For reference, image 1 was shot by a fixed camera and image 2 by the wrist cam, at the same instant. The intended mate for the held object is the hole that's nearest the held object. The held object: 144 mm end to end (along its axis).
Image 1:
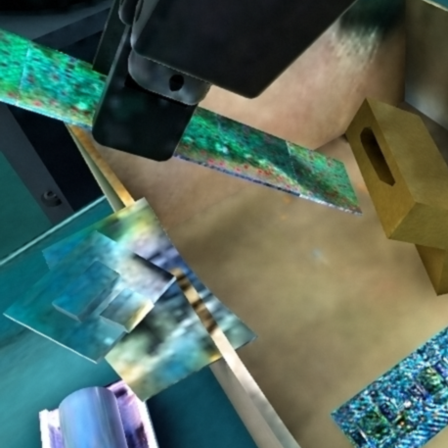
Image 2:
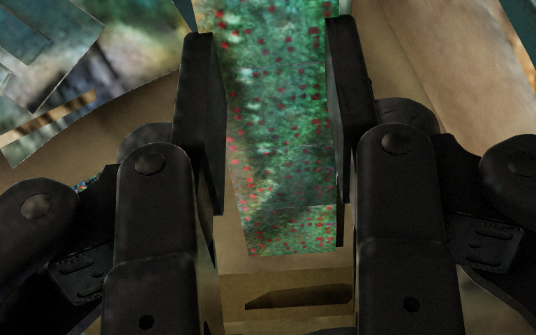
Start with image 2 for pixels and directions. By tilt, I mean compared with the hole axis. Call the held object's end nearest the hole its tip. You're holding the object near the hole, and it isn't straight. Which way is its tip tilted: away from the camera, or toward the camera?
away

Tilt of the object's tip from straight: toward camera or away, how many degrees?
Away, 6°

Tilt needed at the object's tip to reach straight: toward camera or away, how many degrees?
Toward, 6°

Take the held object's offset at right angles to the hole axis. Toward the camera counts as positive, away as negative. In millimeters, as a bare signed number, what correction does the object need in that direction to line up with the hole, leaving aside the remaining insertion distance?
17

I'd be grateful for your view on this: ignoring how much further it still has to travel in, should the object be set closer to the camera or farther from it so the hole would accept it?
closer

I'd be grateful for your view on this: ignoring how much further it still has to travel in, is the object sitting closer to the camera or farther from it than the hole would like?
farther
